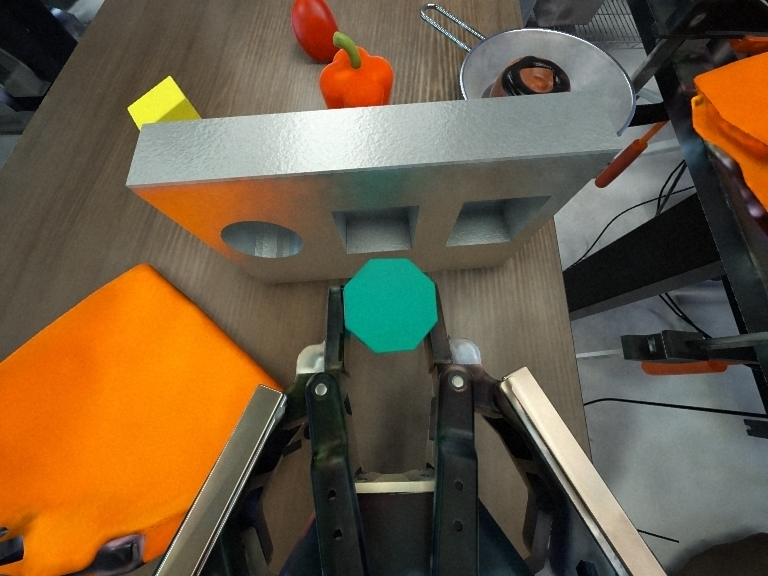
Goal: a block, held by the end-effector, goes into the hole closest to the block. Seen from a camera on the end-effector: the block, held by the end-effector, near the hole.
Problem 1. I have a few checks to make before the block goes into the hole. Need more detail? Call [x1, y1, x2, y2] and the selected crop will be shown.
[290, 140, 510, 360]
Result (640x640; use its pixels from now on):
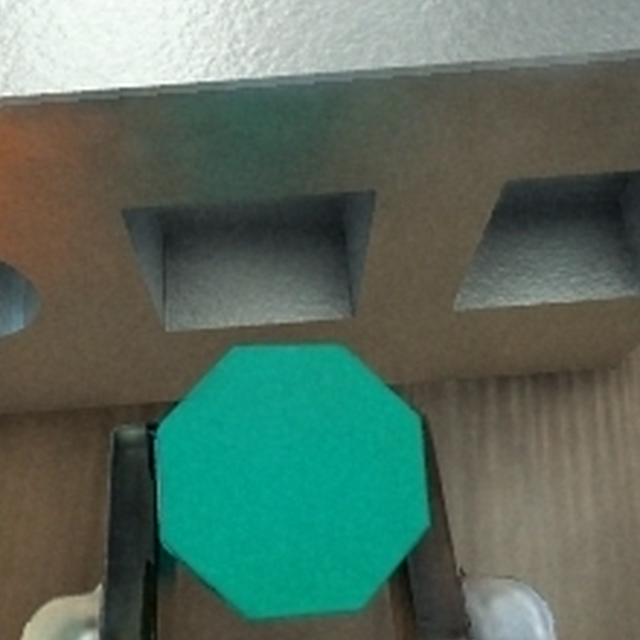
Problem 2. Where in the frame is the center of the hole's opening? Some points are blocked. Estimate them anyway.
(255, 271)
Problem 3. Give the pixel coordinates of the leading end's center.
(265, 373)
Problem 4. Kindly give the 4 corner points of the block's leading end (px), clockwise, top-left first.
(223, 344), (353, 343), (294, 394), (198, 397)
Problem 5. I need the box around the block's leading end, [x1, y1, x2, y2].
[198, 343, 353, 397]
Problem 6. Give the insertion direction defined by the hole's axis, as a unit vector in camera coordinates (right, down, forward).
[-0.07, -0.95, 0.31]
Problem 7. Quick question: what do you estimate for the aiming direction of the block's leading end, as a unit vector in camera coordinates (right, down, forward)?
[-0.06, -0.99, 0.12]
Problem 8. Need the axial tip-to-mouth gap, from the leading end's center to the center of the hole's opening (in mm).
18.7
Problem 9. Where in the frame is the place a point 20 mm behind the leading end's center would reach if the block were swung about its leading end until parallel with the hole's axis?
(273, 493)
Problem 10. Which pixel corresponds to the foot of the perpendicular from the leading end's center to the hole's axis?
(262, 373)
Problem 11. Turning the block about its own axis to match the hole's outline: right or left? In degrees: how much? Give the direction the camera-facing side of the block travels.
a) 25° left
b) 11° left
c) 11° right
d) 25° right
b
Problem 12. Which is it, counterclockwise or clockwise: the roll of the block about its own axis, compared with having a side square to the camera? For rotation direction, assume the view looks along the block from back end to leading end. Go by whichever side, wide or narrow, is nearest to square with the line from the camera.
Clockwise
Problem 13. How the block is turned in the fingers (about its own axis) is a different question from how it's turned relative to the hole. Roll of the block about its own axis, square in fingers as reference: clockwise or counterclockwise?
Clockwise
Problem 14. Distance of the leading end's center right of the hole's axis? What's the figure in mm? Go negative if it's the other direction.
+0.4
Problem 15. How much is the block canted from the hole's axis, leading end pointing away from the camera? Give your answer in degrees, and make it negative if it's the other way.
-11
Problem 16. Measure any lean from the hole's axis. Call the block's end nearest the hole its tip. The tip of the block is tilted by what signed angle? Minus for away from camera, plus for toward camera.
+11°
